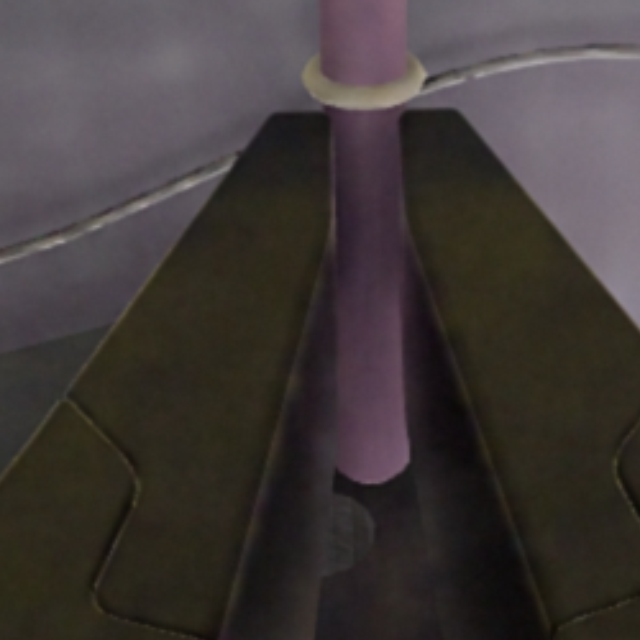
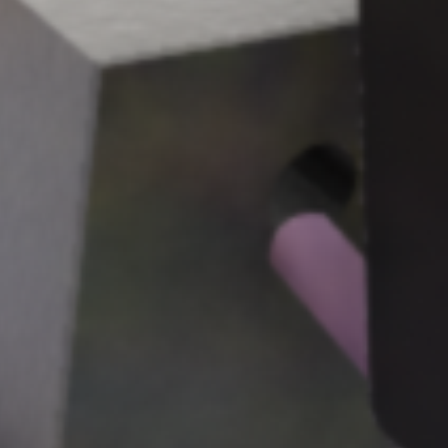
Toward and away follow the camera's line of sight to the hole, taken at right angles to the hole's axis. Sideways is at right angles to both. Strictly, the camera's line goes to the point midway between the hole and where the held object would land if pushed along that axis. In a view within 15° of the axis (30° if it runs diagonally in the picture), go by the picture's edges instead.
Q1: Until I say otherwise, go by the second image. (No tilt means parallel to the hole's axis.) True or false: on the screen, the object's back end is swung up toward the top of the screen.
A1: False
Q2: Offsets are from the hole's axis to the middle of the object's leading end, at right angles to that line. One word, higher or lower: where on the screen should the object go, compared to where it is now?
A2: higher
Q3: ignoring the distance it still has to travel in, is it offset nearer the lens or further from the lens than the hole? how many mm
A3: nearer the lens, 3.1 mm
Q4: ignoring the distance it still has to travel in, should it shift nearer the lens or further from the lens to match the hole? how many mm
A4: further from the lens, 3.1 mm
